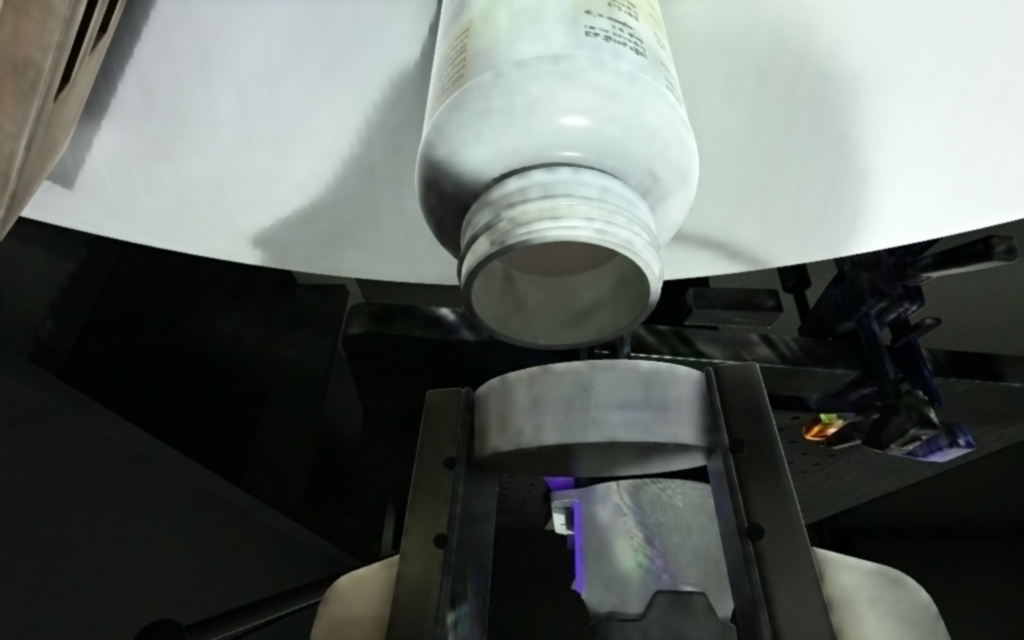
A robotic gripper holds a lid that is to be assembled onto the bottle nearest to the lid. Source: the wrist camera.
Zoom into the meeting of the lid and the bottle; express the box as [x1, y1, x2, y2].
[300, 60, 800, 560]
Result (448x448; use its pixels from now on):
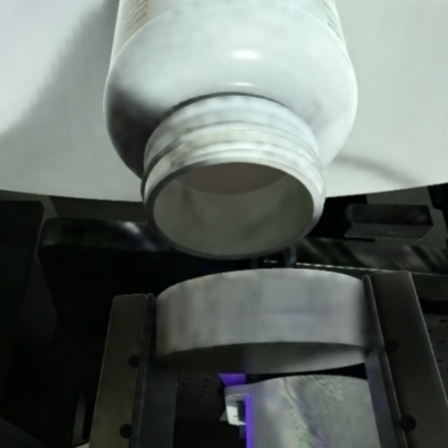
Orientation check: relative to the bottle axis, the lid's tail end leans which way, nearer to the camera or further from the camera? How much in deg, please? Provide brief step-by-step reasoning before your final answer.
If it were straight, the lid would be seen about 65° from end-on
It's seen about 76° from end-on
Its tail end leans 76 - 65 = 11° further from the camera, so its leading end points nearer to the camera
So: further, 11°
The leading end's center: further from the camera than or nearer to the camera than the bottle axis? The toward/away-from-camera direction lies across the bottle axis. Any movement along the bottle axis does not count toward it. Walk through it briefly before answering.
Leading end at [260, 301], bottle at [232, 215]
Gap along the axis ≈ 15.7 mm
Pushed straight on, it lands at [255, 232]
Its miss has a component of 18.0 px further from the camera
Scale that way ≈ 2.8 px/mm
Offset = 18.0 / 2.8 = 6.4 mm
So: further
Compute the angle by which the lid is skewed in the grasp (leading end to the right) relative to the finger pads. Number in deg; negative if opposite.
0
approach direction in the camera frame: [0.01, -0.83, 0.55]
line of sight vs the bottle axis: 55°
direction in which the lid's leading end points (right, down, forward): [-0.01, -0.92, 0.38]
